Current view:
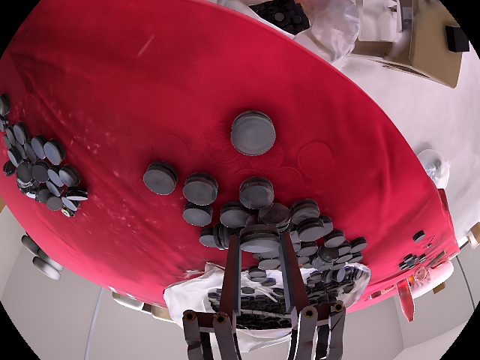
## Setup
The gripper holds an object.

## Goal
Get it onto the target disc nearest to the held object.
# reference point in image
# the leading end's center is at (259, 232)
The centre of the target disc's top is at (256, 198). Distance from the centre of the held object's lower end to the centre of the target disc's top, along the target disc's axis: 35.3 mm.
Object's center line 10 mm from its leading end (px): (259, 243)
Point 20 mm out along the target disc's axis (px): (257, 214)
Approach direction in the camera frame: [0.03, -0.66, 0.75]
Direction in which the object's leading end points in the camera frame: [0.00, -0.77, 0.64]
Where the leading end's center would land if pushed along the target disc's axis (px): (257, 201)
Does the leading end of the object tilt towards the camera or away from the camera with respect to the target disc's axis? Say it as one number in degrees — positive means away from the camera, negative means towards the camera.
-9
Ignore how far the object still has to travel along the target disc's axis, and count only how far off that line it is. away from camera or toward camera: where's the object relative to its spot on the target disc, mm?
away from camera, 5.0 mm
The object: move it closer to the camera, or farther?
Closer
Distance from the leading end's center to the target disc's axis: 5.0 mm
